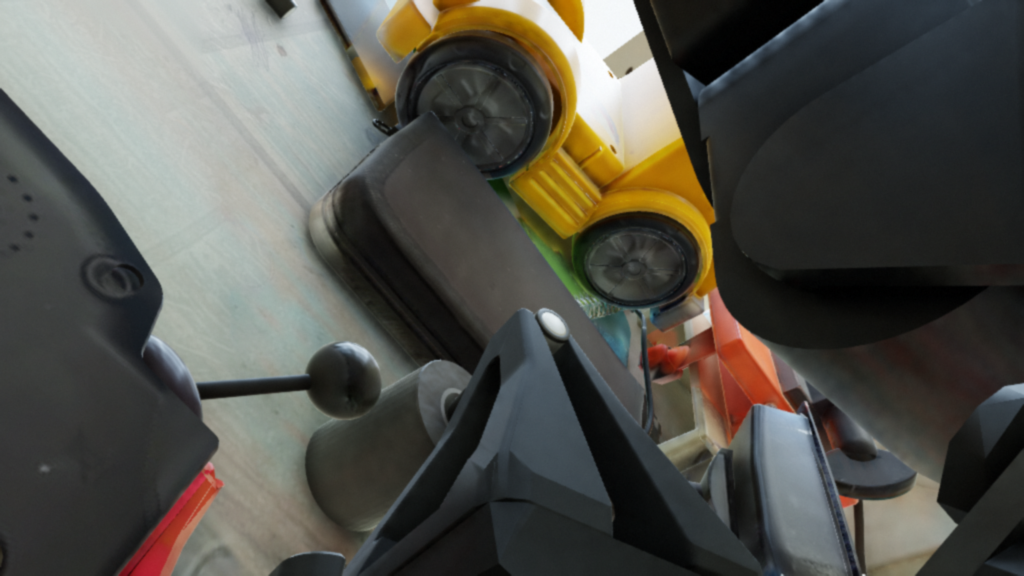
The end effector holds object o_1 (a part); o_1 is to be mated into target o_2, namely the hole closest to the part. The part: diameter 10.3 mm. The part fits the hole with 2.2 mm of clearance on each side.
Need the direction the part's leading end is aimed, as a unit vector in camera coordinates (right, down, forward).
[-0.57, 0.64, 0.51]
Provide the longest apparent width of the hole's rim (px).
51 px
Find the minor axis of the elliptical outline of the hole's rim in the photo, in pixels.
29 px
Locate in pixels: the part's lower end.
(459, 420)
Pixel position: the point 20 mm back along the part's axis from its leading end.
(499, 379)
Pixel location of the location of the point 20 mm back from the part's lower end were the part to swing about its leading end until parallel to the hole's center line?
(515, 392)
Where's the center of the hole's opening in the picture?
(461, 416)
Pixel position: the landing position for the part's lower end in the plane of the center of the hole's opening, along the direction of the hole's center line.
(456, 422)
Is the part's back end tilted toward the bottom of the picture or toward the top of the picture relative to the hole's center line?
up
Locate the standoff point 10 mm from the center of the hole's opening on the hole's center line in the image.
(488, 402)
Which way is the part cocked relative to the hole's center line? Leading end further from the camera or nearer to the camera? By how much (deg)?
further, 9°
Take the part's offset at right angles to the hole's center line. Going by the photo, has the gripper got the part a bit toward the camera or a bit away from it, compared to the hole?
A bit toward the camera, 3.6 mm.
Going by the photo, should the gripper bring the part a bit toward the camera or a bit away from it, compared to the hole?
A bit away from the camera, 3.6 mm.
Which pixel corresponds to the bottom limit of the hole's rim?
(473, 439)
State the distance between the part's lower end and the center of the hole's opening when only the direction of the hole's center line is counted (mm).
1.1 mm
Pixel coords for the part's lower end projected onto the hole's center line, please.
(464, 414)
